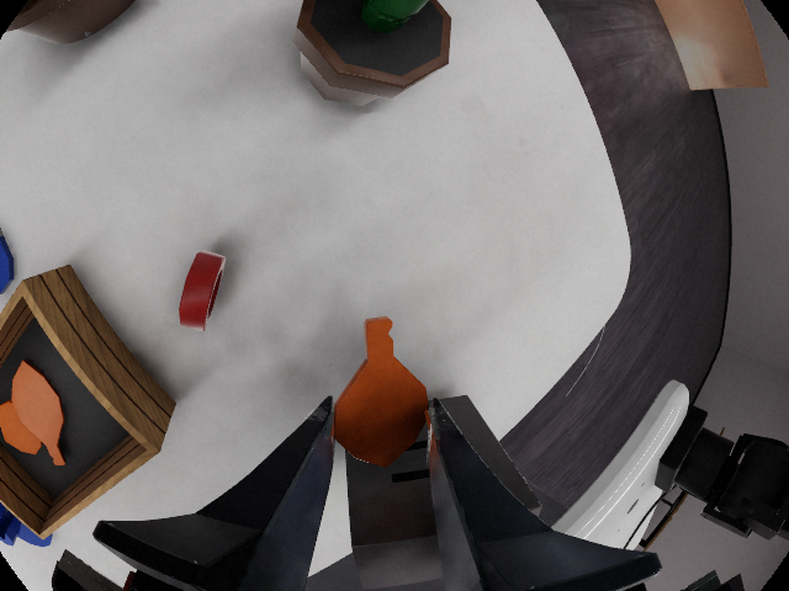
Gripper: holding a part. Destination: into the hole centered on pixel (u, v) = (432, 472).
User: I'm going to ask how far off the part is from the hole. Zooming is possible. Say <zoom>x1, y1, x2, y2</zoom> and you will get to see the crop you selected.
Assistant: <zoom>280, 280, 540, 540</zoom>
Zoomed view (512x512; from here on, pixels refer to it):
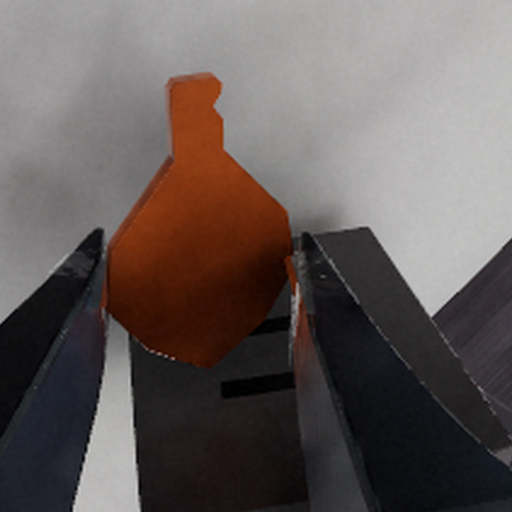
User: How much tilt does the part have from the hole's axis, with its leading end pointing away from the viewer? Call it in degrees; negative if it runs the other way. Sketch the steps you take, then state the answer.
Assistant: If it were straight, the part would be seen about 45° from end-on
It's seen about 44° from end-on
Its tail end leans 45 - 44 = 1° toward the viewer, so its leading end points away from the viewer
Final answer: +1
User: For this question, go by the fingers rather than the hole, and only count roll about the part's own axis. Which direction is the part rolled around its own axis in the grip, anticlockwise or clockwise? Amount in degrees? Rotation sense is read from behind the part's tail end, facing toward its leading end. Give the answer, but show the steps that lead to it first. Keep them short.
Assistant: Across its leading end, its midline runs from (196, 368) to (219, 361)
Square in the fingers, that would run from (195, 364) to (220, 365)
So it's rolled about 23° anticlockwise
Final answer: Anticlockwise, 23 deg
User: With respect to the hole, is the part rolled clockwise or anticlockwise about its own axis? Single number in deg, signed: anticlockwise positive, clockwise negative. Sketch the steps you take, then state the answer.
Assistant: Across its leading end, its midline runs from (196, 368) to (219, 361)
Matched to the hole, that would run from (195, 366) to (220, 363)
So it's rolled about 12° anticlockwise
Final answer: +12
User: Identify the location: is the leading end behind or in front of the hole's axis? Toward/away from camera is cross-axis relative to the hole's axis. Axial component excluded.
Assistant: In front
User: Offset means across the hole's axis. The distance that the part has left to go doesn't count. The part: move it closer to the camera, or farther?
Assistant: Farther
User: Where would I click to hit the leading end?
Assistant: (207, 365)
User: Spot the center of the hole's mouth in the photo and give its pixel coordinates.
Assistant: (301, 378)
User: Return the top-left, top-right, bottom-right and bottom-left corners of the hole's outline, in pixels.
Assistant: (217, 382), (374, 355), (382, 370), (220, 399)
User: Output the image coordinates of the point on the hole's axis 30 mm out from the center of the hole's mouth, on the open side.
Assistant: (305, 258)
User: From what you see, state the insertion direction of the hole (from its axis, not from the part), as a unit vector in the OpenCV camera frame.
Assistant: [0.03, 0.96, 0.26]
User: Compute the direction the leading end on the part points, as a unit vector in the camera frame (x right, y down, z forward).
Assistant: [0.03, 0.96, 0.27]
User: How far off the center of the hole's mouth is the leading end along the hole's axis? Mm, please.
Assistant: 6.6 mm
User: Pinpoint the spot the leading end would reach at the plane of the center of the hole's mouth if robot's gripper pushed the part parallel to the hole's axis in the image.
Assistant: (209, 388)
